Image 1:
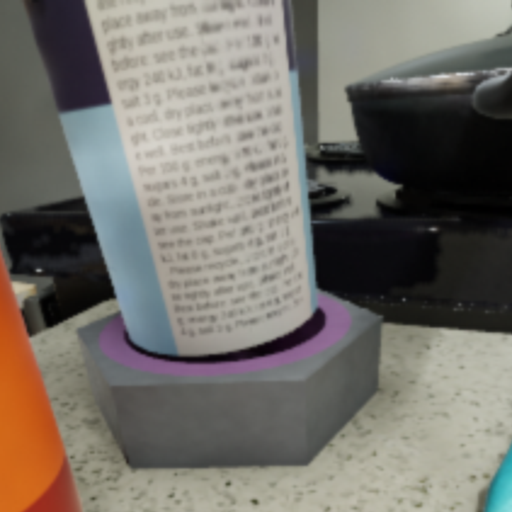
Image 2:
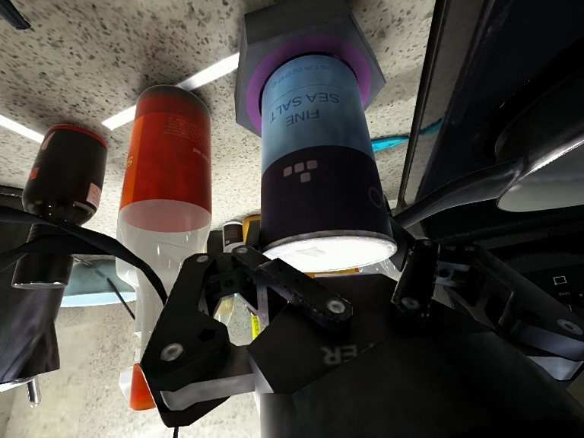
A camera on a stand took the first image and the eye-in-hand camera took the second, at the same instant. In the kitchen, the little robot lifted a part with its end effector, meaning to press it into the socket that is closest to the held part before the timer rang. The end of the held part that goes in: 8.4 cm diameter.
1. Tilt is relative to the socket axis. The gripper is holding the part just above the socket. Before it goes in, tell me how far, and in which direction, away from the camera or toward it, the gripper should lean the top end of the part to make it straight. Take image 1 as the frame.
3 degrees, away from the camera

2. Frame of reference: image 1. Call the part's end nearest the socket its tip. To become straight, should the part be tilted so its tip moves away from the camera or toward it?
It should be tilted so its tip moves toward the camera.

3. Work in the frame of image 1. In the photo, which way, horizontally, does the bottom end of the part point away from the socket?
Right

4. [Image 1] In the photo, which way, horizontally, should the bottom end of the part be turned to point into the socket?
Left

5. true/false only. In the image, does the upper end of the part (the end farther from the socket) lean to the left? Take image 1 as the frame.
true

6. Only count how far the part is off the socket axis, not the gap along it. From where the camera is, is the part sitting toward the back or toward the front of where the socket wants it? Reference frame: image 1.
back

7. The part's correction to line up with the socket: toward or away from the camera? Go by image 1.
Toward
